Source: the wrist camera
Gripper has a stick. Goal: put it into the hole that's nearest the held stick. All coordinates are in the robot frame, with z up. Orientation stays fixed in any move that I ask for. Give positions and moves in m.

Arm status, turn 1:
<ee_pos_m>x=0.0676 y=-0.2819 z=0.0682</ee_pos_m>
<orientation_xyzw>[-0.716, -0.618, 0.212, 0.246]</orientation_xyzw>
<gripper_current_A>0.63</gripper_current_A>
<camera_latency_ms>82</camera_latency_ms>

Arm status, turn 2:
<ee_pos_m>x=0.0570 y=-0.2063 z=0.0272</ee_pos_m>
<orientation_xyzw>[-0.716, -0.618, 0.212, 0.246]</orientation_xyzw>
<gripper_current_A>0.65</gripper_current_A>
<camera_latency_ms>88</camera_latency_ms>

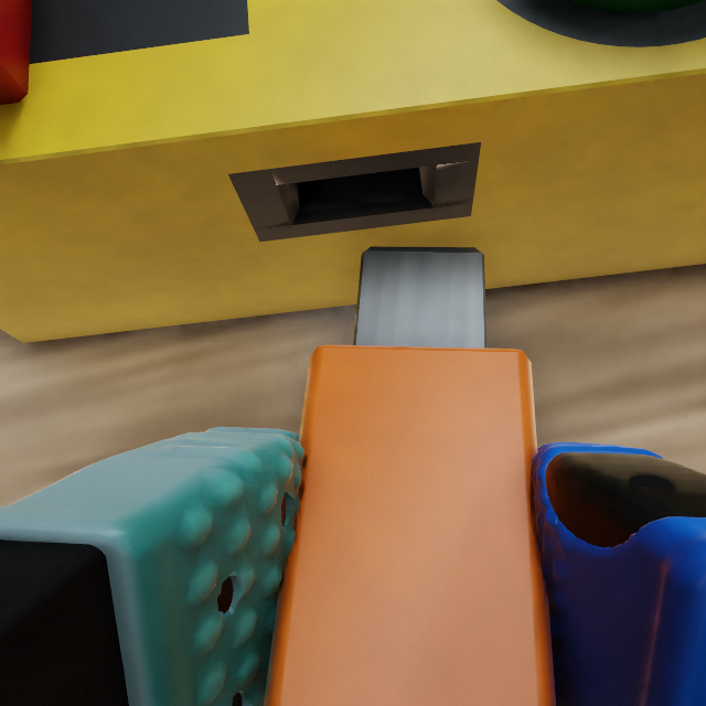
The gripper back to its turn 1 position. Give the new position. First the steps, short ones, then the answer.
Now at x=0.0570 y=-0.2063 z=0.0272
Move by x=0.0106 y=-0.0756 z=0.0410
x: 0.0570 + 0.0106 = 0.0676
y: -0.2063 - 0.0756 = -0.2819
z: 0.0272 + 0.0410 = 0.0682
Answer: x=0.0676 y=-0.2819 z=0.0682
